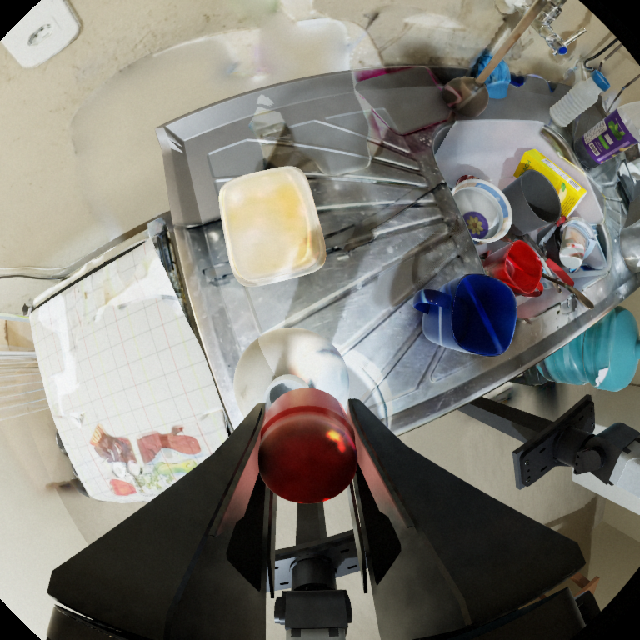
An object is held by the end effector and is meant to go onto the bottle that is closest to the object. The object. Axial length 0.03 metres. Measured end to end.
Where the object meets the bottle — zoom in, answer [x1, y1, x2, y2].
[230, 360, 370, 500]
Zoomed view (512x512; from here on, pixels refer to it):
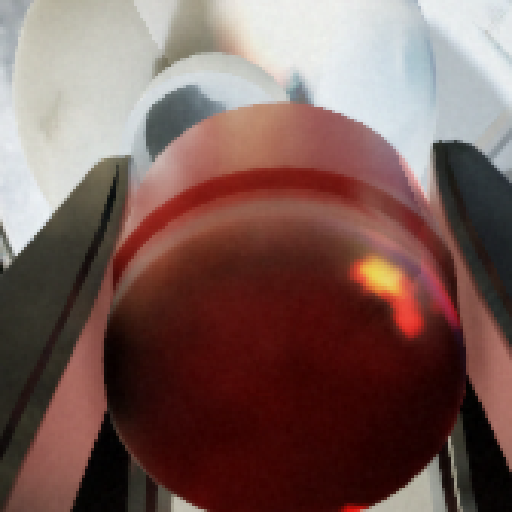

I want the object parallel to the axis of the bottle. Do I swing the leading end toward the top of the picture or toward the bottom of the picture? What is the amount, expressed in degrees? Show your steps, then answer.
Leading end at (281, 240)
30 mm back along its center line: (286, 395)
If it were straight, that would be at (282, 376)
The difference has a component of 19.3 px toward the bottom of the picture
At about 12.9 px/mm, that's 19.3 / 12.9 = 1.5 mm
Its back end leans asin(1.5 / 30) = 3° that way, so its leading end points toward the top of the picture
Final answer: Down, 3°

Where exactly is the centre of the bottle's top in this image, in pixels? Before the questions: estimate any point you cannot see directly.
(208, 158)

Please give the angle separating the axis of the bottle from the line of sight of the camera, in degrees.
14°

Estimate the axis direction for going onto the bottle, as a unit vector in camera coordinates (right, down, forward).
[-0.05, 0.04, 1.00]

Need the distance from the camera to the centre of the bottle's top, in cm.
13.5 cm

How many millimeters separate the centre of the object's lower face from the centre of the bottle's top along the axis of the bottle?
Unclear when looking along the axis: probably 22 to 36 mm. A look from the side would settle it.

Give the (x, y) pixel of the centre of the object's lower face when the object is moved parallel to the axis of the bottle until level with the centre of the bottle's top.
(280, 155)
